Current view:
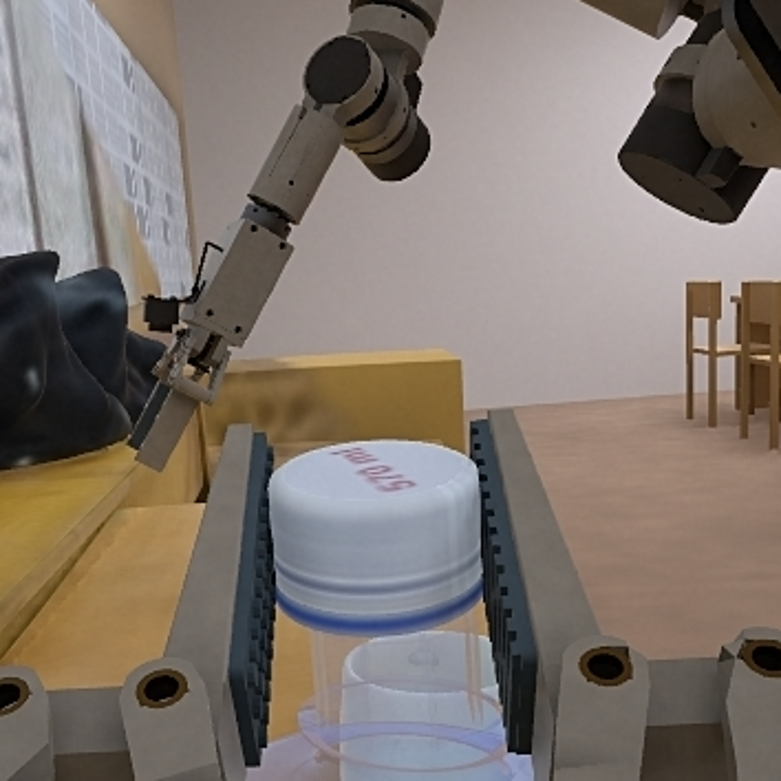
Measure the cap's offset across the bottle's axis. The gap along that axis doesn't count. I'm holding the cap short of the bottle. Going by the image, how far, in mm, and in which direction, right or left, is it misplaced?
1.7 mm, left
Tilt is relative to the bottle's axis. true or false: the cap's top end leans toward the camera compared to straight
true
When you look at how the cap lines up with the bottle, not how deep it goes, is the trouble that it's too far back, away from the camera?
Yes
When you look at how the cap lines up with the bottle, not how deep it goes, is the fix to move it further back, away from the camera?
No
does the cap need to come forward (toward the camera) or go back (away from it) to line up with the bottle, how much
forward, 2.9 mm
